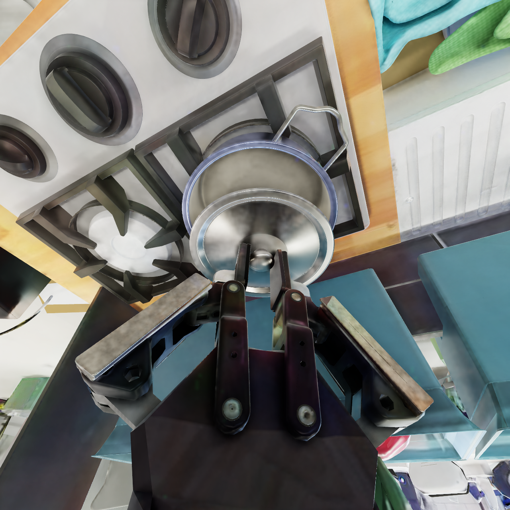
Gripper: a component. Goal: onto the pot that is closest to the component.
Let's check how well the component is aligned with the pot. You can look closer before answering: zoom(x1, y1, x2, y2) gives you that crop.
zoom(120, 30, 420, 330)
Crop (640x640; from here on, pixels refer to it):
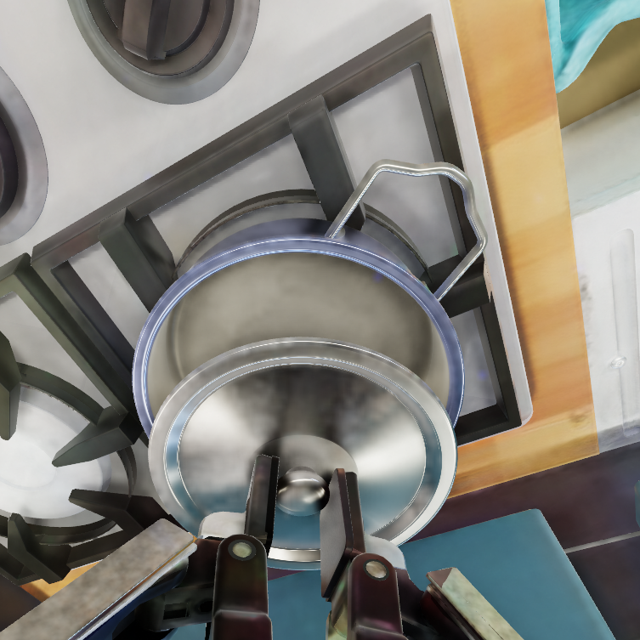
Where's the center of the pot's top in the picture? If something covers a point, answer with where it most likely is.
x=296, y=409
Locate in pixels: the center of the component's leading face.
x=301, y=470
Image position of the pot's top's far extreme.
x=294, y=520
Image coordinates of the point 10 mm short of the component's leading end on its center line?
x=301, y=491
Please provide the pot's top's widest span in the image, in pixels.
334
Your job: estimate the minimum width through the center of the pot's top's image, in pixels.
279
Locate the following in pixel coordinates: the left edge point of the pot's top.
x=133, y=405
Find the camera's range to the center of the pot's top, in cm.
16.0 cm
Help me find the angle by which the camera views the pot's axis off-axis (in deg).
35
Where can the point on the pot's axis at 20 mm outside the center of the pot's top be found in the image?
x=295, y=452
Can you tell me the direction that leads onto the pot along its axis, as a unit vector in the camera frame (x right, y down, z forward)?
[0.03, -0.68, 0.73]
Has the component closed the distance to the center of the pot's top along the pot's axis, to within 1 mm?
Yes
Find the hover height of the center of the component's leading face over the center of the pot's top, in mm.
0.8
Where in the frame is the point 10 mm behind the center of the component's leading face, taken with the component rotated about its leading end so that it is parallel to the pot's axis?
x=301, y=491
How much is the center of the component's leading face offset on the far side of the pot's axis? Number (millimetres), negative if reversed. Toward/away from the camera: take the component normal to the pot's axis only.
23.9
